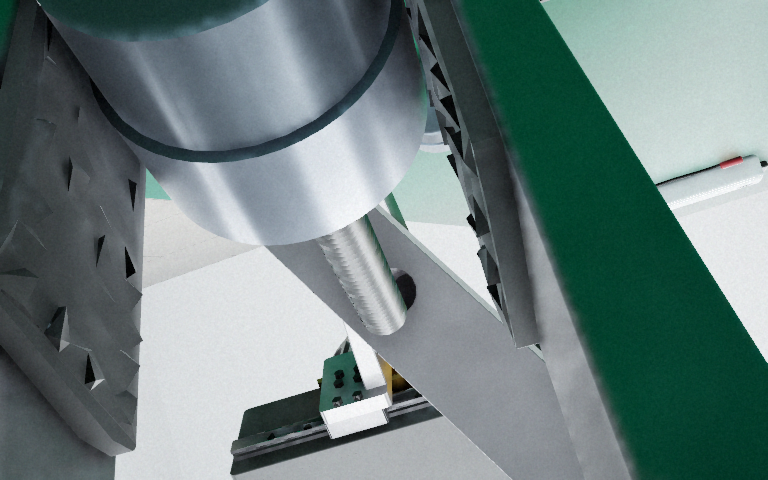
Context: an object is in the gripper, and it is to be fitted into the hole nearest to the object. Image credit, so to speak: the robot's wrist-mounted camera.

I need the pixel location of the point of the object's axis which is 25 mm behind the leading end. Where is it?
[352, 249]

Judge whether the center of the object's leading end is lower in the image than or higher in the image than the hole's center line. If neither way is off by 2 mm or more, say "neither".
lower

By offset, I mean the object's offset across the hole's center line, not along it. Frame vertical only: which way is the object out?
Toward the bottom

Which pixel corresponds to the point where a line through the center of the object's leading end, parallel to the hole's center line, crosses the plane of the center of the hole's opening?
[394, 312]

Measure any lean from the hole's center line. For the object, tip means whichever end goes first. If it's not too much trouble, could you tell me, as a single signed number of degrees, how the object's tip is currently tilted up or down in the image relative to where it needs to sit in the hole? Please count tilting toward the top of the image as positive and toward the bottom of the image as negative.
-22.3°

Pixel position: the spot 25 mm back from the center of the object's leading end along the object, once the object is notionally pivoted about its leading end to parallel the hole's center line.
[355, 314]

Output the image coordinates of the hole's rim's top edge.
[392, 267]

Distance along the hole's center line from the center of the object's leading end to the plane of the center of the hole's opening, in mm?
Unclear from nearly end-on: probably 7 to 25 mm. A look from the side would help.

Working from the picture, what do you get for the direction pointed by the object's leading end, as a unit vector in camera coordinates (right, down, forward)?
[0.18, 0.44, 0.88]

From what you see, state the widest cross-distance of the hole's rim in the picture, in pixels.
48

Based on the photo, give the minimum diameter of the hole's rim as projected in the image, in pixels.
46

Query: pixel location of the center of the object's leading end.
[383, 313]

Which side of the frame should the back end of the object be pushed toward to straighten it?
Right

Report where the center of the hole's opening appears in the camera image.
[392, 291]
